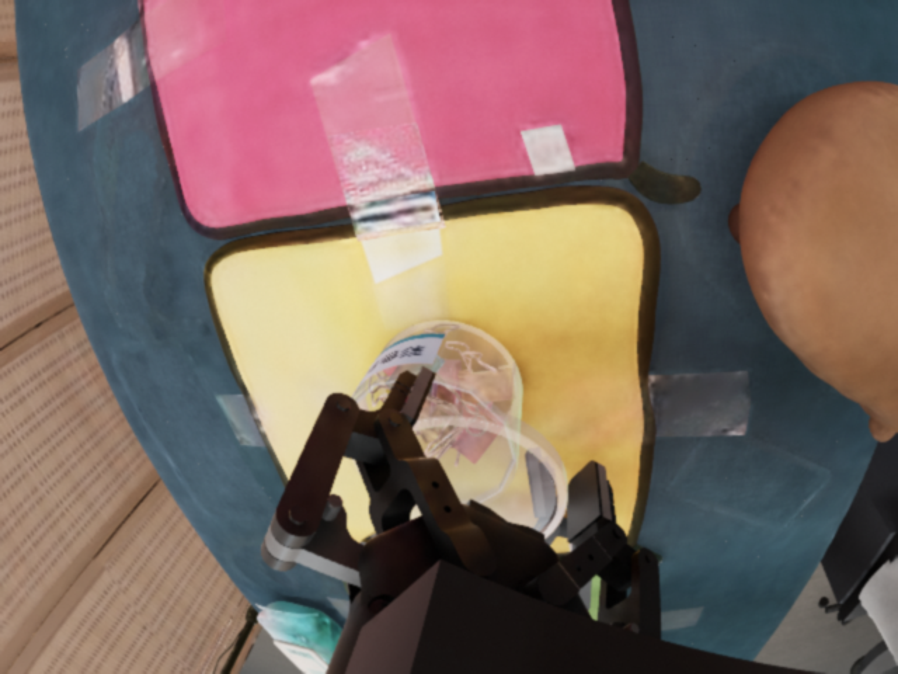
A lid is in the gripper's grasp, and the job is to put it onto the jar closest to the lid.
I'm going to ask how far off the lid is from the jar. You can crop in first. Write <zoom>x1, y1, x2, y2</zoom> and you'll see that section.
<zoom>230, 220, 660, 650</zoom>
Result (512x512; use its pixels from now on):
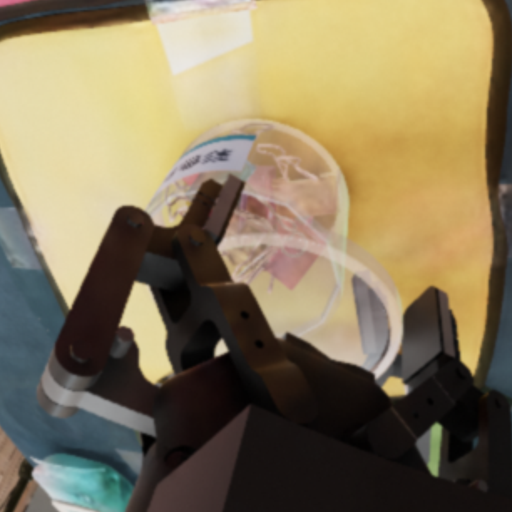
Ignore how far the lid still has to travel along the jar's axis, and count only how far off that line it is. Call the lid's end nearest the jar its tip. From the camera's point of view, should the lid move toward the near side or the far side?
Toward the near side.
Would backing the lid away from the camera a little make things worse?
Yes
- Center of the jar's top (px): [234, 276]
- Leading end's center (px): [281, 315]
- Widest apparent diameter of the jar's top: 208 px
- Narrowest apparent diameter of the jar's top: 152 px
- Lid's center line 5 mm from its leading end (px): [279, 324]
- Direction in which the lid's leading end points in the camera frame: [0.18, -0.44, 0.88]
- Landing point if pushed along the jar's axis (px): [285, 295]
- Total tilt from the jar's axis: 1 degree
